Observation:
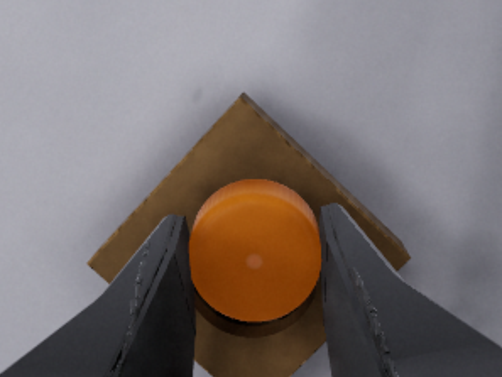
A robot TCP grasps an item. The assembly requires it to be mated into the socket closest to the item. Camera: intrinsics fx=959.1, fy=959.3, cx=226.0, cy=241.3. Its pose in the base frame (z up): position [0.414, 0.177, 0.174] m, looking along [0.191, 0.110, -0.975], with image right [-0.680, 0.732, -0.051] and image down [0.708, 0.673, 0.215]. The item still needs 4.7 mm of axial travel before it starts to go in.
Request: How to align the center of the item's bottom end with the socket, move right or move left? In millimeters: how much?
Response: left, 1 mm
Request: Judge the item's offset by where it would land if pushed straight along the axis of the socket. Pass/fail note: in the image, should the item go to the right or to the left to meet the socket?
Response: To the left
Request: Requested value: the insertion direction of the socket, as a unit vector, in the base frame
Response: [0.00, 0.00, -1.00]
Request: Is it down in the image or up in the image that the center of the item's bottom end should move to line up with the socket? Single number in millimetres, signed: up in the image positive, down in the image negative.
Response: -7
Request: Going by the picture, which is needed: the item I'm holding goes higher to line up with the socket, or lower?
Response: lower
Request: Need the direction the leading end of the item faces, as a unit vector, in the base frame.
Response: [-0.05, -0.05, -1.00]
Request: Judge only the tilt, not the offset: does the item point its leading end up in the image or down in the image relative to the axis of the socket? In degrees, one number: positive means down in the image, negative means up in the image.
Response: -4
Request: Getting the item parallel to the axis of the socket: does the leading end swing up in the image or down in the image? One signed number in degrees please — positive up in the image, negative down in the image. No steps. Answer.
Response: -4
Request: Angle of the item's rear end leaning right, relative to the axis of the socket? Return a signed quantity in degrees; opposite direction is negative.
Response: 0
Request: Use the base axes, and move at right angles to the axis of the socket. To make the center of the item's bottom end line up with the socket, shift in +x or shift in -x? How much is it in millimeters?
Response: +x, 5 mm
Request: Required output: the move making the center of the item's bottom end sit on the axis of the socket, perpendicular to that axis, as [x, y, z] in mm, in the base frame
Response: [5.3, 4.0, 0.0]
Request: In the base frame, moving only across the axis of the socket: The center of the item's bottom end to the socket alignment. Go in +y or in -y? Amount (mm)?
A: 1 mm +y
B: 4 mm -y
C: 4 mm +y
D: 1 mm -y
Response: C
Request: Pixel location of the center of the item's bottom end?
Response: [255, 241]
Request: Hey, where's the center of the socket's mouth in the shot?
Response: [251, 273]
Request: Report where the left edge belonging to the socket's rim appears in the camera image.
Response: [184, 272]
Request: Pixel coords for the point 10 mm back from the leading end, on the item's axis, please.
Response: [254, 259]
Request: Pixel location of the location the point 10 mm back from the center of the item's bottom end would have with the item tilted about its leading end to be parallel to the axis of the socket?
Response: [254, 255]
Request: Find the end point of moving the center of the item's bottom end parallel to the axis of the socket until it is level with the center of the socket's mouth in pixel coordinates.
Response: [256, 235]
